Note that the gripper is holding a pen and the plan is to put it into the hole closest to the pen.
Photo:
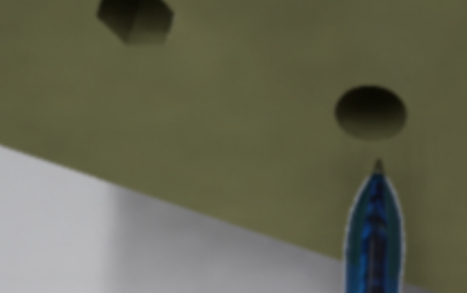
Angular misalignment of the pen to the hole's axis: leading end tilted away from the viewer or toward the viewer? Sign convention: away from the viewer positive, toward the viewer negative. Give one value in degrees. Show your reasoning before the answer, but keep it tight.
If it were straight, the pen would be seen about 44° from end-on
It's seen about 45° from end-on
Its back end leans 45 - 44 = 1° away from the viewer, so its leading end points toward the viewer
So: -1

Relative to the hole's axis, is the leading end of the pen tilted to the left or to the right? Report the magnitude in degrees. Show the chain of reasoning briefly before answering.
Leading end at (379, 159)
20 mm back along its center line: (374, 246)
If it were straight, that would be at (375, 245)
The difference has a component of 1.0 px to the left
At about 6.14 px/mm, that's 1.0 / 6.14 = 0.2 mm
Its back end leans asin(0.2 / 20) = 1° that way, so its leading end points to the right
So: 1 deg right

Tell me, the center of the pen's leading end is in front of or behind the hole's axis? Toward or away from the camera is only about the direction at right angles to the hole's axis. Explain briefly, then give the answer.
Leading end at (379, 159), hole at (371, 114)
Gap along the axis ≈ 7.3 mm
Pushed straight in, it lands at (380, 130)
Its miss has a component of 15.7 px away from the viewer
Scale that way ≈ 4.26 px/mm
Offset = 15.7 / 4.26 = 3.7 mm
So: Behind

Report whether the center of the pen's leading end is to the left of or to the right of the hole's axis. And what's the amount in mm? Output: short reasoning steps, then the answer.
Leading end at (379, 159), hole at (371, 114)
Gap along the axis ≈ 7.3 mm
Pushed straight in, it lands at (380, 130)
Its miss has a component of 10.0 px to the right
Scale that way ≈ 5.59 px/mm
Offset = 10.0 / 5.59 = 1.8 mm
So: 1.8 mm right
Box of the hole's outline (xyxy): [334, 85, 407, 141]
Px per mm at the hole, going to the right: 5.6
